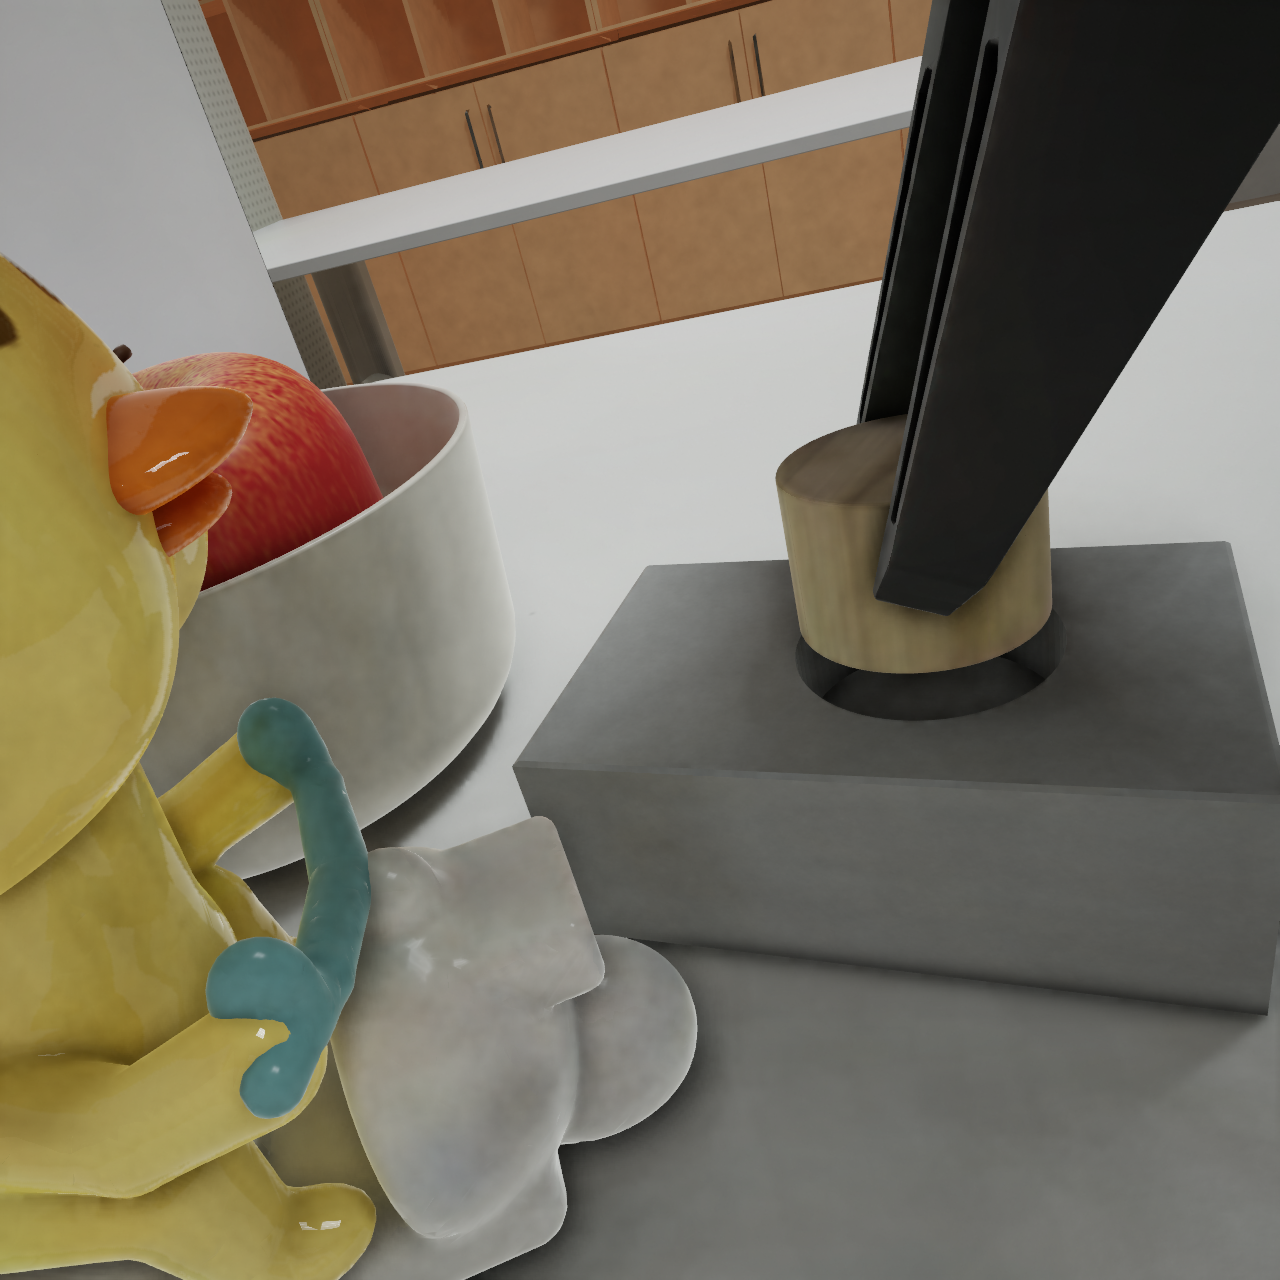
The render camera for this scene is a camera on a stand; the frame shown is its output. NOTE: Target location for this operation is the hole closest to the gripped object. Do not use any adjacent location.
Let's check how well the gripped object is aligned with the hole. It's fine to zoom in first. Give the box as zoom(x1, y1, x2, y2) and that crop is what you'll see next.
zoom(690, 410, 1150, 870)
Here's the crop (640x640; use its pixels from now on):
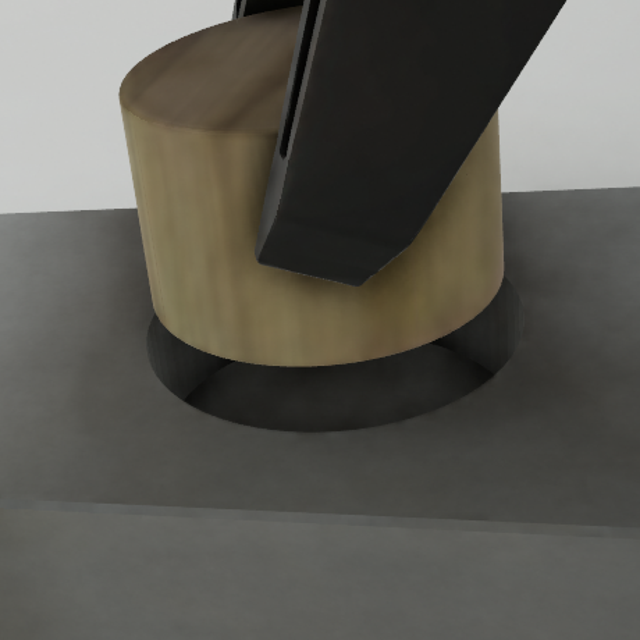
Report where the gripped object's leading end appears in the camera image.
(322, 280)
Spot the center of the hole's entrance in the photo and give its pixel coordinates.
(327, 321)
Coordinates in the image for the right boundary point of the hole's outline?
(521, 303)
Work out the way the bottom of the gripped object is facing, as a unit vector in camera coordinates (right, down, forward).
[0.22, 0.87, 0.45]
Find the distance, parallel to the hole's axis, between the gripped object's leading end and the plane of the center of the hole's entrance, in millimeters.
5 mm
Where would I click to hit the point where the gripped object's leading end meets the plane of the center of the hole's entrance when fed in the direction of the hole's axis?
(326, 324)
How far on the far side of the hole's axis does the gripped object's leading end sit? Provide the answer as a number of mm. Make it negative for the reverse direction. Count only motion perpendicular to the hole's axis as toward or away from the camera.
0
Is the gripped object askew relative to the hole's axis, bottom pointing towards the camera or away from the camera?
towards
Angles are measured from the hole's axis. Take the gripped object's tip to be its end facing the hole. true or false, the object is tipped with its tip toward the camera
true
